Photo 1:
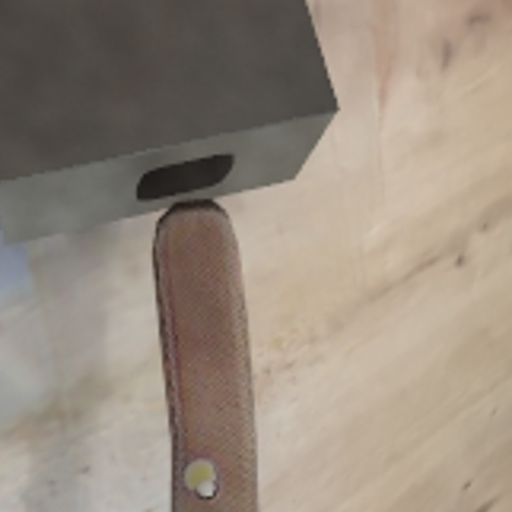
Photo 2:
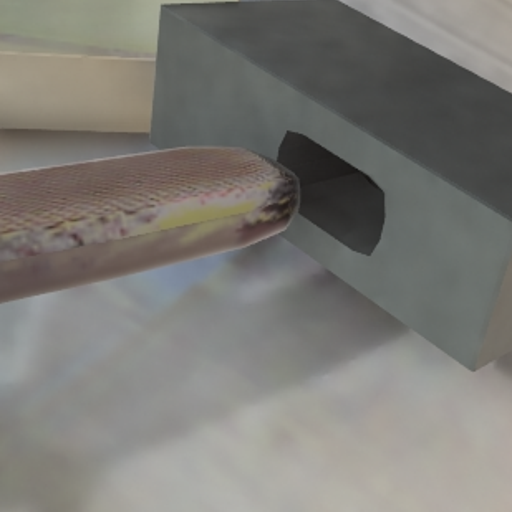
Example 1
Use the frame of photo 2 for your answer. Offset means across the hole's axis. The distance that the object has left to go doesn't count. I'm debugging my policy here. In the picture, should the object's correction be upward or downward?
Downward
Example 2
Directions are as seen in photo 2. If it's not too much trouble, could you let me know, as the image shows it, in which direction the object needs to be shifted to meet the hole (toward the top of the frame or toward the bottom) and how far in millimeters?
Toward the bottom of the frame, 3.1 mm
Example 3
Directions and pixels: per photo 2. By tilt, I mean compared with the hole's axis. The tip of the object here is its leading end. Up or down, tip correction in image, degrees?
Up 4°
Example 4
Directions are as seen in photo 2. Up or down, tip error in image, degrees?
Down 4°
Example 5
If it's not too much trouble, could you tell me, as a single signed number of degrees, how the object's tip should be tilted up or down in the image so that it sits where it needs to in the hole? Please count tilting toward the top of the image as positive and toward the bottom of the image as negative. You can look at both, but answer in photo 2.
+4°
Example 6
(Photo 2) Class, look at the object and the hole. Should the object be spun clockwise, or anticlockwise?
clockwise
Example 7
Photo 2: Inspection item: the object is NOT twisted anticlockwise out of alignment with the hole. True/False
False
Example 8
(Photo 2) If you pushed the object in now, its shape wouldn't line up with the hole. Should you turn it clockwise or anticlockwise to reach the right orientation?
Turn it clockwise.
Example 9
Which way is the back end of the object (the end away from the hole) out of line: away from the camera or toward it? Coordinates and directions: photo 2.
Away from the camera
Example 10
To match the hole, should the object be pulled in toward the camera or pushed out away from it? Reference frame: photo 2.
Pushed out
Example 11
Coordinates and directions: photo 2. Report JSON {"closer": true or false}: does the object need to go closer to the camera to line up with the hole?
{"closer": false}
